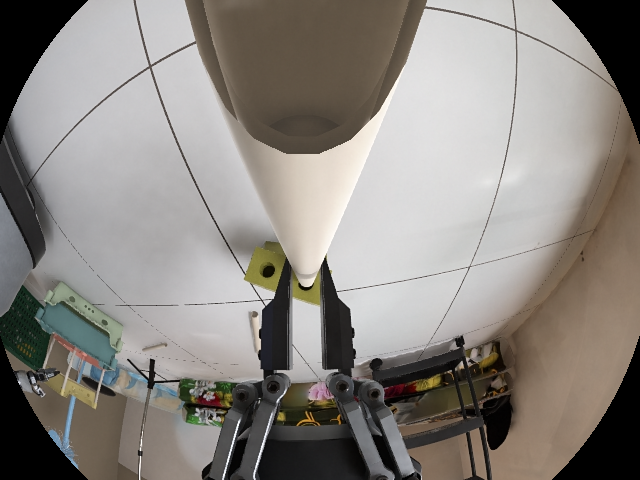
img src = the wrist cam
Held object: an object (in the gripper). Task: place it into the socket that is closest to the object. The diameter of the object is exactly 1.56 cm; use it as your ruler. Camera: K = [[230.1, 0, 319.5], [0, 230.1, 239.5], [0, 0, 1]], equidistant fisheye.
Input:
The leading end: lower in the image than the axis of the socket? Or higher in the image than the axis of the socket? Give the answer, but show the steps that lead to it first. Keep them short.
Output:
Leading end at (306, 279), socket at (305, 282)
Gap along the axis ≈ 2.7 mm
Pushed straight in, it lands at (306, 280)
Its miss has a component of 2.5 px toward the top of the picture
Scale that way ≈ 0.92 px/mm
Offset = 2.5 / 0.92 = 2.7 mm
Answer: Higher

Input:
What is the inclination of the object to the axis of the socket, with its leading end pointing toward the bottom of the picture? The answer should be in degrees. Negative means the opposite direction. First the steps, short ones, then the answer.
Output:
Leading end at (306, 279)
50 mm back along its center line: (306, 275)
If it were straight, that would be at (306, 271)
The difference has a component of 4.1 px toward the bottom of the picture
At about 1.17 px/mm, that's 4.1 / 1.17 = 3.5 mm
Its back end leans asin(3.5 / 50) = 4° that way, so its leading end points toward the top of the picture
Answer: -4

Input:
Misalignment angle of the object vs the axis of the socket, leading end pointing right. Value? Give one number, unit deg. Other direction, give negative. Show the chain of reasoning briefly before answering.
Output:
Leading end at (306, 279)
50 mm back along its center line: (306, 275)
If it were straight, that would be at (306, 271)
The difference has a component of 0.0 px right
At about 1.19 px/mm, that's 0.0 / 1.19 = 0.0 mm
Its back end leans asin(0.0 / 50) = 0° that way
Answer: 0

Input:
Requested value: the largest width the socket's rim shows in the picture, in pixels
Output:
17

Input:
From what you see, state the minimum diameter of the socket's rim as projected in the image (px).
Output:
16

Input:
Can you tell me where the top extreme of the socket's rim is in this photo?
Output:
(305, 274)

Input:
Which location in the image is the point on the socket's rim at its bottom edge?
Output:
(305, 290)

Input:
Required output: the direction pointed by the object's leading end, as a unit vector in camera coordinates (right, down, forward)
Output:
[-0.06, 0.24, 0.97]

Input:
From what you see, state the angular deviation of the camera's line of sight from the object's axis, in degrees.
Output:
4
